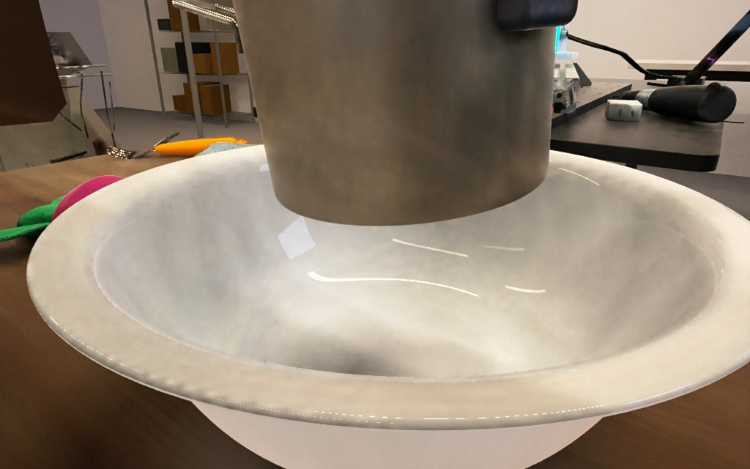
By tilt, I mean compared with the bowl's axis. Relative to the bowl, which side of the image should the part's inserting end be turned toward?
Left
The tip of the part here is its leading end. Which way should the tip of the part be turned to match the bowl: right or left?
Left
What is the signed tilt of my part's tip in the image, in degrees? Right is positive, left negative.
6.1°
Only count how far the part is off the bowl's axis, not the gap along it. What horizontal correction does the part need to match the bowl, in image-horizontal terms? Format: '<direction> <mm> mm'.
left 3.8 mm
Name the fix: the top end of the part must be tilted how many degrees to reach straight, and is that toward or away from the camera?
2.6 degrees away from the camera
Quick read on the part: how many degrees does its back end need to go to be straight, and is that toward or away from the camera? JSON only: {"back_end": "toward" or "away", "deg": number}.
{"back_end": "away", "deg": 2.6}
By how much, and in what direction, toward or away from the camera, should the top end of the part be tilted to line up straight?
2.6° away from the camera
